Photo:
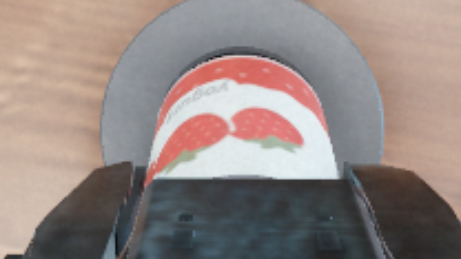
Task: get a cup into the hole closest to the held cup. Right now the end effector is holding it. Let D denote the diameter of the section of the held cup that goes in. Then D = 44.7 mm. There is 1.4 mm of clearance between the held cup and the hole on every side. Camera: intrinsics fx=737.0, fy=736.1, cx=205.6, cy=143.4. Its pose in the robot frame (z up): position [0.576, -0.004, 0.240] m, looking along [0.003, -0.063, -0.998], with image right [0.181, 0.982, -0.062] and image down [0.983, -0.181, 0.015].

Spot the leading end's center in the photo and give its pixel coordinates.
(240, 130)
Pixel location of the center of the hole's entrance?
(240, 130)
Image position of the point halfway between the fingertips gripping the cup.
(242, 207)
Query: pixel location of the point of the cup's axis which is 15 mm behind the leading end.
(241, 159)
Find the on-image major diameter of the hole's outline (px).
168
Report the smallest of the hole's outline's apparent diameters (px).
167
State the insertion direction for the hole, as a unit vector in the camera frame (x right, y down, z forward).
[0.06, -0.01, 1.00]
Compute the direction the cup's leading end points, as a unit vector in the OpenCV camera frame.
[0.03, -0.49, 0.87]
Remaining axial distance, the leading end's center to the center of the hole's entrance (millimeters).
Unclear from nearly end-on: roughly 0 to 14 mm. A side view would settle it.
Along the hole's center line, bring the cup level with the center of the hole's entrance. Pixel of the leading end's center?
(241, 130)
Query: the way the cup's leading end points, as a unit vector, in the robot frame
[-0.48, 0.07, -0.88]
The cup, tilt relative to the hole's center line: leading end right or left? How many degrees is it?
1° left
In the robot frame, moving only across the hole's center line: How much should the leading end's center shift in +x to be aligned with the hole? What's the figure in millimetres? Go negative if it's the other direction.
-0.2
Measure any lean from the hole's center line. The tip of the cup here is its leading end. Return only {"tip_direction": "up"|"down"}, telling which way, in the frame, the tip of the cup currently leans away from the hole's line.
{"tip_direction": "up"}
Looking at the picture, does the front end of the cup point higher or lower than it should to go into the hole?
higher
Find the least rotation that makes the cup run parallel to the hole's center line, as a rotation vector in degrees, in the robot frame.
[-4, -28, 0]
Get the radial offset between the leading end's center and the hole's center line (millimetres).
0.4
